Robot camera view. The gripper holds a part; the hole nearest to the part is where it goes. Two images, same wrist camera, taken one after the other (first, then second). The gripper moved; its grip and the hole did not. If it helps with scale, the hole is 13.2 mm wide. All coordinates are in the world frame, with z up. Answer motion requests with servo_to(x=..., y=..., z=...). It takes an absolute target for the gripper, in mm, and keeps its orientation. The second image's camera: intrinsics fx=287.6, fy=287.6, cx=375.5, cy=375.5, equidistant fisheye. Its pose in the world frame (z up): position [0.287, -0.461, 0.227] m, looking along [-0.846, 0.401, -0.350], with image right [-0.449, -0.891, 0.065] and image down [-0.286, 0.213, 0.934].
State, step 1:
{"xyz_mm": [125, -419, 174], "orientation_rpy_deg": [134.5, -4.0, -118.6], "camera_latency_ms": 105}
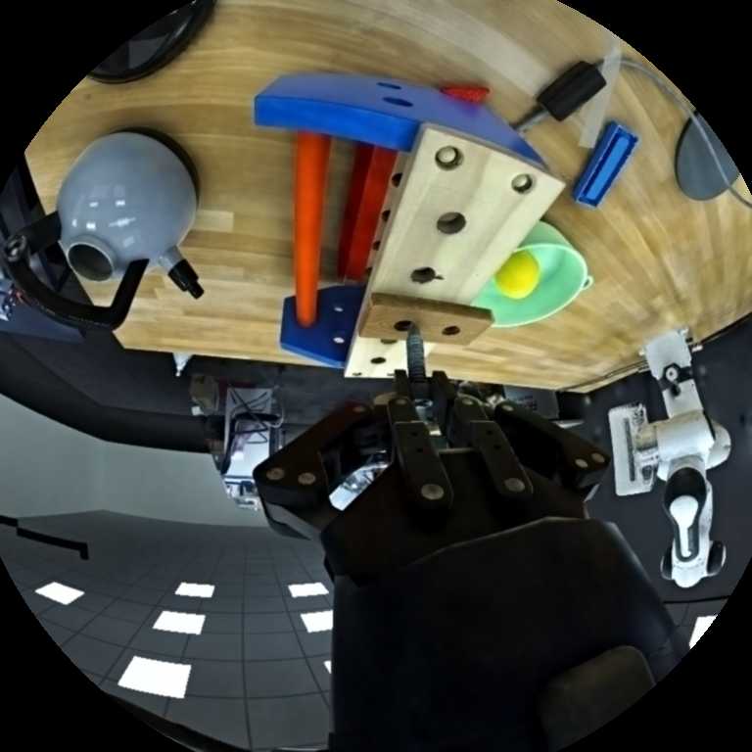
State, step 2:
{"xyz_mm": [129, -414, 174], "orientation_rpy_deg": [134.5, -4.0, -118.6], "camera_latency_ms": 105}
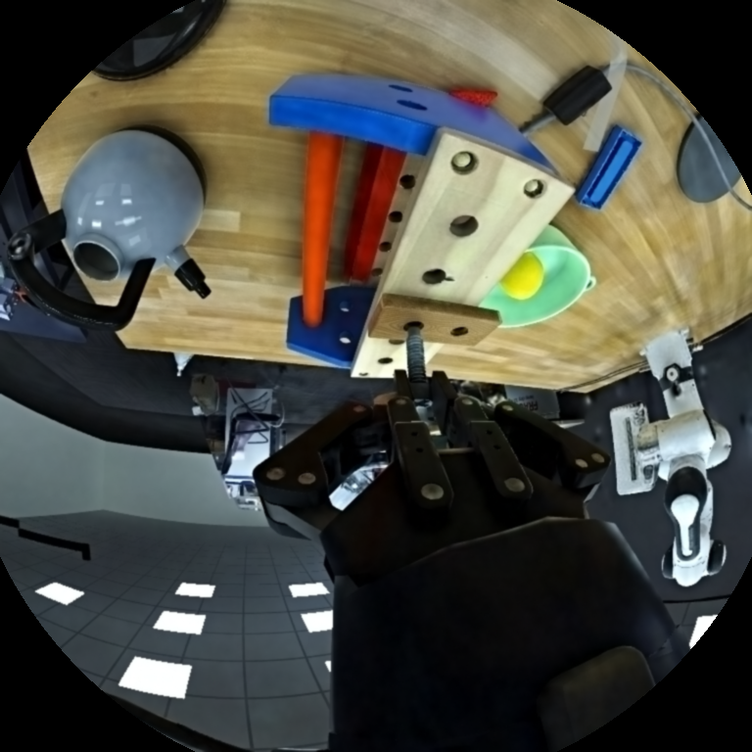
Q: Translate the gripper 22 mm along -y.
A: servo_to(x=129, y=-436, z=174)
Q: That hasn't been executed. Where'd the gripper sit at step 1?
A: [125, -419, 174]
